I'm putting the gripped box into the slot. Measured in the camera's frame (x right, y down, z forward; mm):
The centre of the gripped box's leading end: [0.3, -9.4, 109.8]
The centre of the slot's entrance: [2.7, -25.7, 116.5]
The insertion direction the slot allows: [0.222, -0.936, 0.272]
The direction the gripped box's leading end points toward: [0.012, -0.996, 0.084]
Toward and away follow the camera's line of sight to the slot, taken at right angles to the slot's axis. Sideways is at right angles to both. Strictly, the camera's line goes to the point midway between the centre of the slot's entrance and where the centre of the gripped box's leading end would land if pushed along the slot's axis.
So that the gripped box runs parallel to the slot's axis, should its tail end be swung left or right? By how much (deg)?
13 degrees left
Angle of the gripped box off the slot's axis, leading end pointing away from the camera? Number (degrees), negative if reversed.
-11
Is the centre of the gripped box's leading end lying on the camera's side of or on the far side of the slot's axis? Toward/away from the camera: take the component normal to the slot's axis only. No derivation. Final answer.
Camera's side
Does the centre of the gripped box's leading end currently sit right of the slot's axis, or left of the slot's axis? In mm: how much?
1.4 mm right
